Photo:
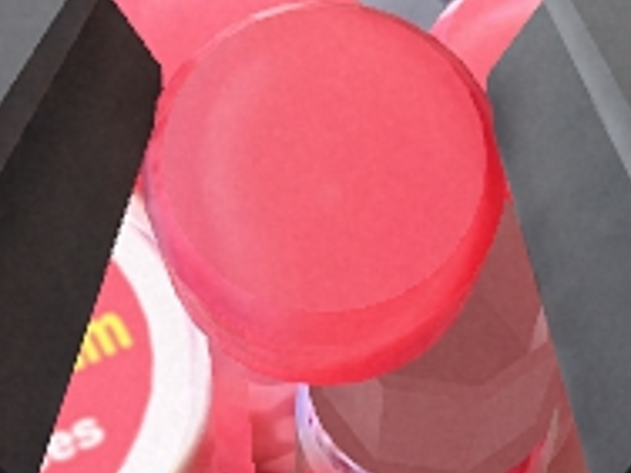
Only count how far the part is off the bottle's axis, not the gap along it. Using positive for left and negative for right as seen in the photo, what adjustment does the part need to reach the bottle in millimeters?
-12 mm

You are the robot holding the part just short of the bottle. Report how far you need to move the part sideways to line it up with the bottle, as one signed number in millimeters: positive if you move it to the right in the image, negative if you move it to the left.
+12 mm

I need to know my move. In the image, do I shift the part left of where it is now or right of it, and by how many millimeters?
Right of it, 12 mm

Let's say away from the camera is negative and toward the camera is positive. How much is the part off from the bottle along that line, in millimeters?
-1 mm

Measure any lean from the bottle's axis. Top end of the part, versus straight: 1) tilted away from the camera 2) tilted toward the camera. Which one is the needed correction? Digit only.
1

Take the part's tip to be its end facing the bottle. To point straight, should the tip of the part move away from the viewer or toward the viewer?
toward
